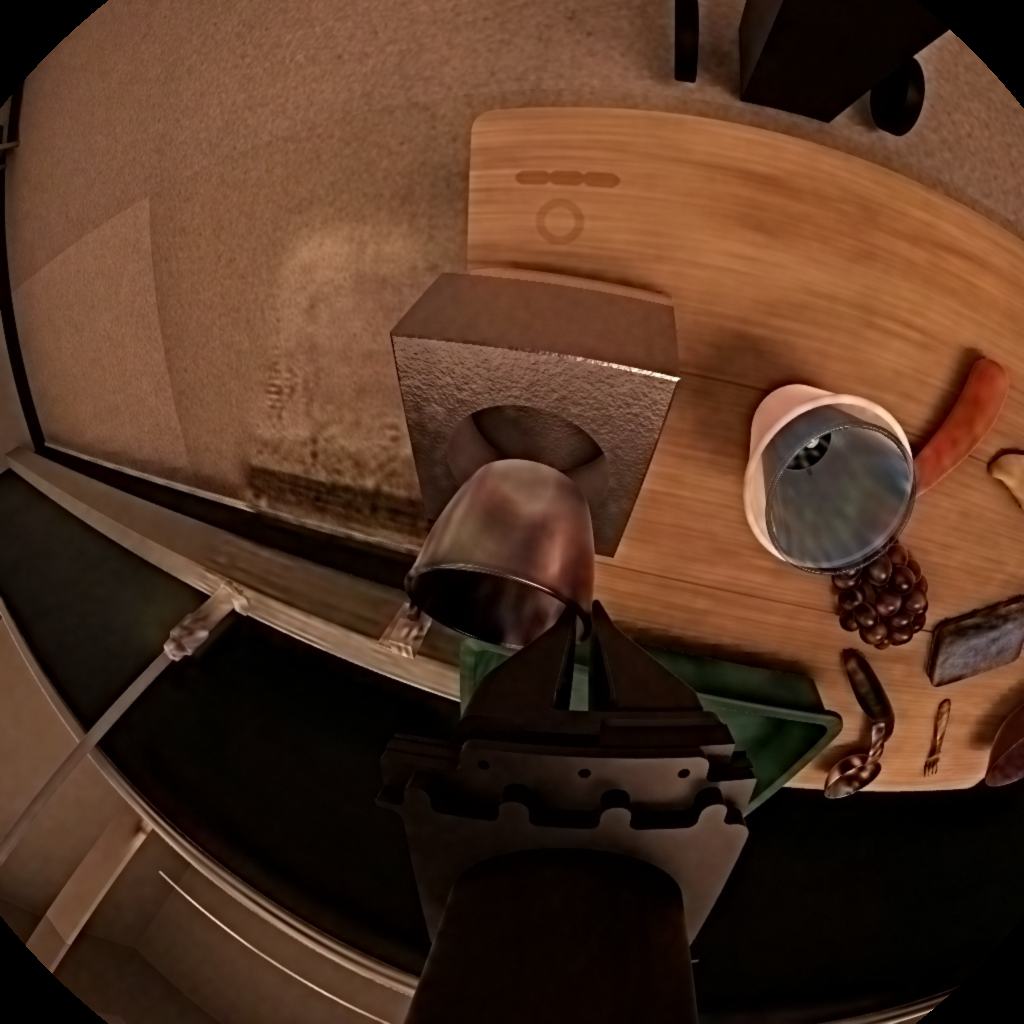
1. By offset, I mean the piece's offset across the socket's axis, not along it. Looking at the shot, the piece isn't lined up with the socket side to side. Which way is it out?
Right

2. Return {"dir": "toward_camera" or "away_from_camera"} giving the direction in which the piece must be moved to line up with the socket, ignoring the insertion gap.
{"dir": "toward_camera"}

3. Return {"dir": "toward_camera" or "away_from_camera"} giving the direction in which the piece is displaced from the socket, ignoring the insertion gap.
{"dir": "away_from_camera"}

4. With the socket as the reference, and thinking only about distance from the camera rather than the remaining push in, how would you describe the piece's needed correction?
Closer to the camera
